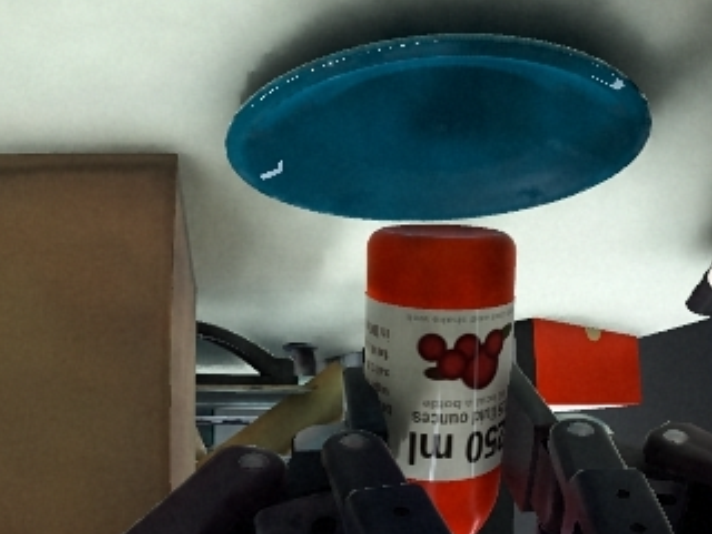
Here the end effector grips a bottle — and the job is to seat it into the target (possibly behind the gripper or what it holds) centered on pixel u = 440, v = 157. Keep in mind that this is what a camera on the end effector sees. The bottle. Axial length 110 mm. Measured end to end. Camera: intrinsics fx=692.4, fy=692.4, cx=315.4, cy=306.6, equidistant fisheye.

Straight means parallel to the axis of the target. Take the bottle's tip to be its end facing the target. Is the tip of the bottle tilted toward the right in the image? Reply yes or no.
yes
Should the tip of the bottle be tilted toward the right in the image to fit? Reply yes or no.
no
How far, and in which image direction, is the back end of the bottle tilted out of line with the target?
5° to the left
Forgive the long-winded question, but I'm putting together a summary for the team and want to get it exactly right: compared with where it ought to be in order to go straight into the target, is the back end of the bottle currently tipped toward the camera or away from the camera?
Away
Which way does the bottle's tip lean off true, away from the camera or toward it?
Toward
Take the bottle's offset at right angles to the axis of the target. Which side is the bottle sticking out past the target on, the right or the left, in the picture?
left
